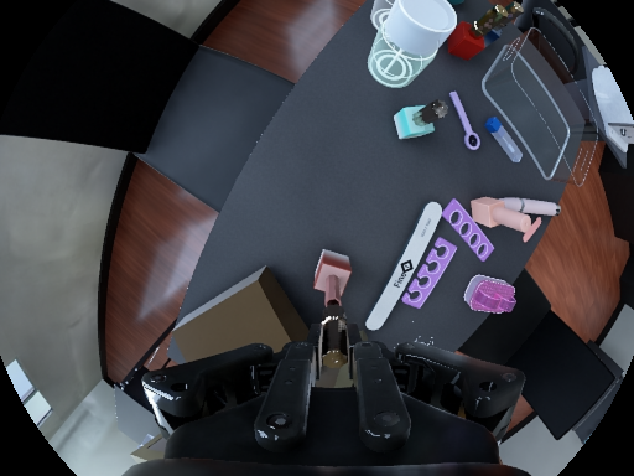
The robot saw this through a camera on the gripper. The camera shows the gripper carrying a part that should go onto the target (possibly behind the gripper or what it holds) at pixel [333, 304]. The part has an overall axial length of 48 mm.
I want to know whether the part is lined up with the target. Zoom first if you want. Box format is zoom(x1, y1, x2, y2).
zoom(260, 270, 390, 400)
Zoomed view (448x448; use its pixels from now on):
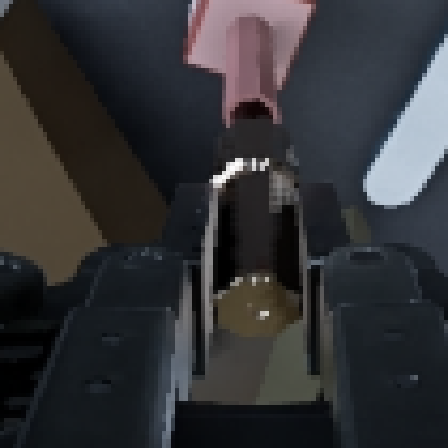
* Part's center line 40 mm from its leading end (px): [257, 278]
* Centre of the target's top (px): [251, 118]
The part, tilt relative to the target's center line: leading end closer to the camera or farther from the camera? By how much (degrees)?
Closer, 1°
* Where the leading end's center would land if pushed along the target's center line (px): [253, 107]
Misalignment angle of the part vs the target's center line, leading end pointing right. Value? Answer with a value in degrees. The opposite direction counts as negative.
0
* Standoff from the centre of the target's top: 17 mm
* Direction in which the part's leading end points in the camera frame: [0.05, -0.29, 0.96]
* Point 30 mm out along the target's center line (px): [253, 195]
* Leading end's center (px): [254, 148]
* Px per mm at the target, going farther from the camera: 3.6
